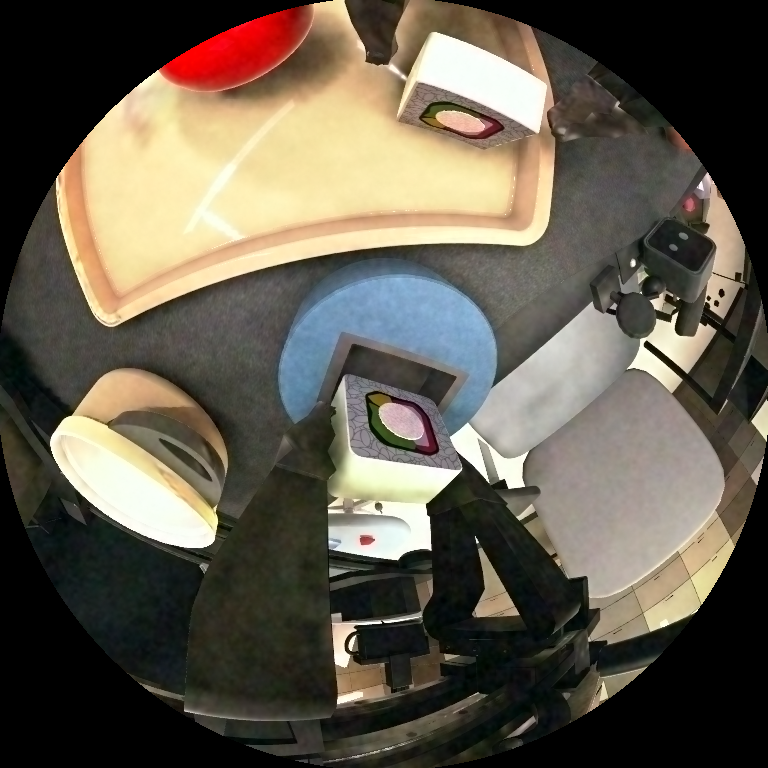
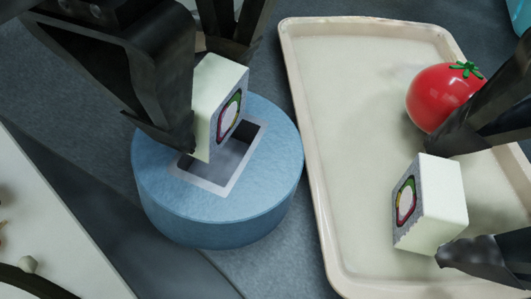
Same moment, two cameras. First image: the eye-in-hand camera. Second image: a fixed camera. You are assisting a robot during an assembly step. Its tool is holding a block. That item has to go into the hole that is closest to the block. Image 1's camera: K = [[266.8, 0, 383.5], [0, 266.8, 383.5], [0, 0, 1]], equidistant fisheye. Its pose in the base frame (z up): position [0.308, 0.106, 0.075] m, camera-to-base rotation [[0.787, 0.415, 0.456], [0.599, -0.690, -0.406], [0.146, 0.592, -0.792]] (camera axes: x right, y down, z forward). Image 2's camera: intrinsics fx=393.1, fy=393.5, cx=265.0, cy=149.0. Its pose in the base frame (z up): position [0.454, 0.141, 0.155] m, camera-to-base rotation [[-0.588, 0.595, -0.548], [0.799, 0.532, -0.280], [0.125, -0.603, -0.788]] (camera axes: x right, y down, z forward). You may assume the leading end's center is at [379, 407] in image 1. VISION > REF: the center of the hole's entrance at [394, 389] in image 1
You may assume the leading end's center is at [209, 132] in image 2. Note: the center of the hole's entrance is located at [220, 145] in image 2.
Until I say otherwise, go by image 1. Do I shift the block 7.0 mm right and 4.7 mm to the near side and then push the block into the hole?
No. Turn the block 2.0° counterclockwise, as seen from its rear end. Then make that move, and push it straight in.
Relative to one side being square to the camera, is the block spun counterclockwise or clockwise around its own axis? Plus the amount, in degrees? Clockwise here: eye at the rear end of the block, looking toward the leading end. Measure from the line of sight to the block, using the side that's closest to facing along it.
clockwise, 33.6°
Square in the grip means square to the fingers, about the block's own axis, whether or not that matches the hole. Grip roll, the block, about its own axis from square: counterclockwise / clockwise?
counterclockwise
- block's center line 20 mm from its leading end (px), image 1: [387, 446]
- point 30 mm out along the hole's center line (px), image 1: [412, 451]
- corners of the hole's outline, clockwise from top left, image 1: [352, 342], [458, 375], [425, 424], [328, 403]
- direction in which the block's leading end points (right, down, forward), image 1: [-0.15, -0.59, 0.79]
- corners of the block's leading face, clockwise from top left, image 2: [208, 102], [243, 117], [209, 166], [171, 148]
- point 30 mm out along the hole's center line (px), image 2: [222, 103]
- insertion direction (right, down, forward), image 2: [-0.13, 0.60, 0.79]
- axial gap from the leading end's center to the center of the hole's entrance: 2.3 mm
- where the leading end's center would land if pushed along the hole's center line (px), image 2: [208, 135]
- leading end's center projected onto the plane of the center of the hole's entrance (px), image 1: [378, 403]
